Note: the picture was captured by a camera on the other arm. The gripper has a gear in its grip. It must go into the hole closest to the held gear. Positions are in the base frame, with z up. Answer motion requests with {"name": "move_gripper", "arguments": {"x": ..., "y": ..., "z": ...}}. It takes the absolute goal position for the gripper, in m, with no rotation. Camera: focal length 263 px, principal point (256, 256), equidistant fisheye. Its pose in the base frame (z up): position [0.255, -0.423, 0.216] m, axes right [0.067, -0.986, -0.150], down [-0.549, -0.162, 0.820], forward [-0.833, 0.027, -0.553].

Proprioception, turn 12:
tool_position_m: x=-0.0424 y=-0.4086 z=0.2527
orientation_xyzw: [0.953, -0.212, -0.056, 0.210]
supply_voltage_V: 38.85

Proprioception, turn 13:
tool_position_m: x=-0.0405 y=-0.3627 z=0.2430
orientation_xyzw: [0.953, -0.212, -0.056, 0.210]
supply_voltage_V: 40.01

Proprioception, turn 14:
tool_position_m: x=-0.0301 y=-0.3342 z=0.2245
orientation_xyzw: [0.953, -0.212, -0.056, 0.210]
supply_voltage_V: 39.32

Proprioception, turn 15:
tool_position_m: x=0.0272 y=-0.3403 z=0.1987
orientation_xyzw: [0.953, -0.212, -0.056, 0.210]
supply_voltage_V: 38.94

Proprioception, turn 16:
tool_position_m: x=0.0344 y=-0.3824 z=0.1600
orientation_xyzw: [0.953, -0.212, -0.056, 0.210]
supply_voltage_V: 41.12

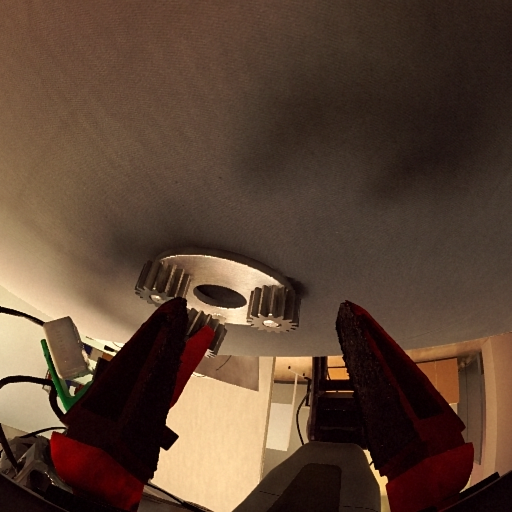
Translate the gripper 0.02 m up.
{"name": "move_gripper", "arguments": {"x": 0.0344, "y": -0.3824, "z": 0.1800}}
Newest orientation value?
[0.953, -0.212, -0.056, 0.210]
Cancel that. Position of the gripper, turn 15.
x=0.0272 y=-0.3403 z=0.1987
